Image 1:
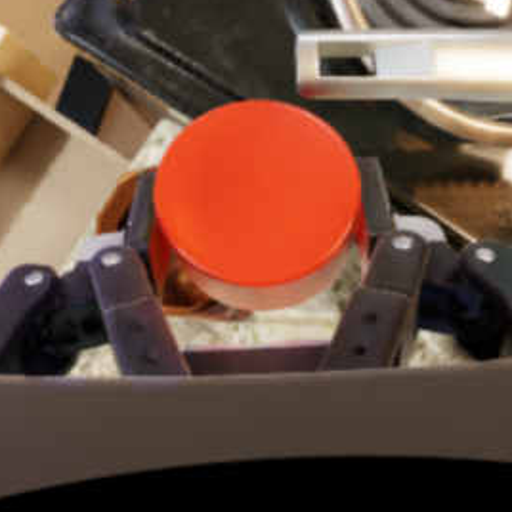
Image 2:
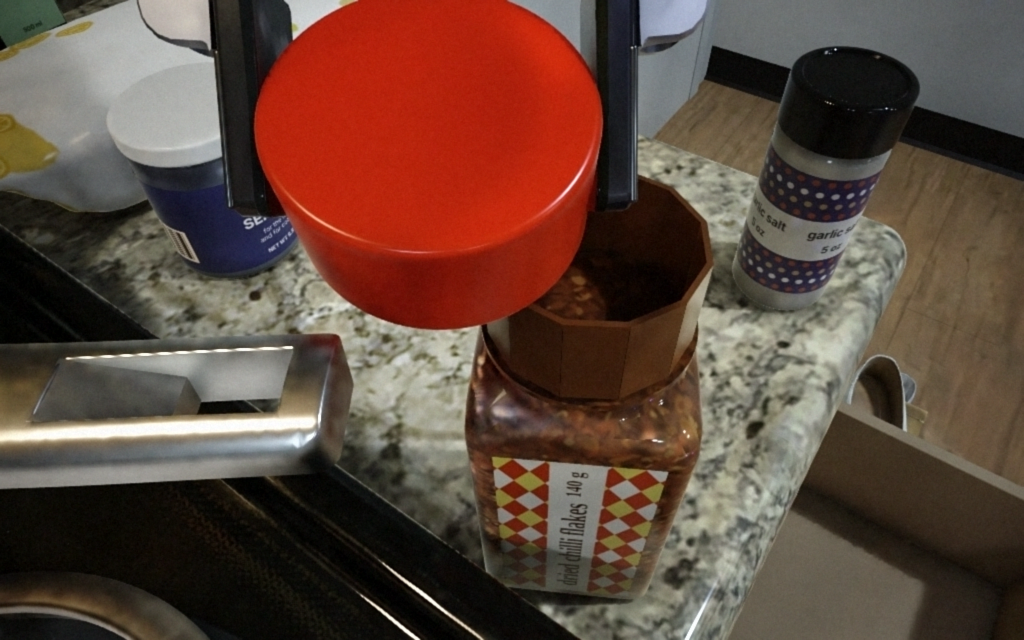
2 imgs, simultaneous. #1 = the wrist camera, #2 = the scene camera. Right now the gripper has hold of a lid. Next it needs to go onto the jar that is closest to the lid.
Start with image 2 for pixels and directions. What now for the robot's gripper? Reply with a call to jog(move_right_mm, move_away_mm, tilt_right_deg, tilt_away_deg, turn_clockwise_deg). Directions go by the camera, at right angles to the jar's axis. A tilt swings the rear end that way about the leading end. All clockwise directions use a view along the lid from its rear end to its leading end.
jog(30.7, 3.4, -2, 16, 0)
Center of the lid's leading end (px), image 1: [262, 224]
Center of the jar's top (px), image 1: [167, 240]
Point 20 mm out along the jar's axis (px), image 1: [156, 237]
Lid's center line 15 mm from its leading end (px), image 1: [259, 206]
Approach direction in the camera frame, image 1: [0.07, 0.10, 0.99]
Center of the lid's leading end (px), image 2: [443, 205]
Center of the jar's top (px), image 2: [595, 238]
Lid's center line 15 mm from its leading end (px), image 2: [436, 158]
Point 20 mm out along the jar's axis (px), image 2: [602, 162]
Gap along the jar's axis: 13.1 mm
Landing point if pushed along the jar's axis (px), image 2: [450, 253]
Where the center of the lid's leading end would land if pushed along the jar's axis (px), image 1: [263, 227]
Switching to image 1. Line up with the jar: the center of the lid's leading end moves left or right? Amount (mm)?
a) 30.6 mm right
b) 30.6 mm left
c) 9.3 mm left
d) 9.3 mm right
b
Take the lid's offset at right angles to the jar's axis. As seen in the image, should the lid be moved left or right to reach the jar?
Left
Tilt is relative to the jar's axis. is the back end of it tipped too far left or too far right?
left
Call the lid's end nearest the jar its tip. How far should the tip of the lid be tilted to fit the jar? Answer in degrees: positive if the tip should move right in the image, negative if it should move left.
-2°
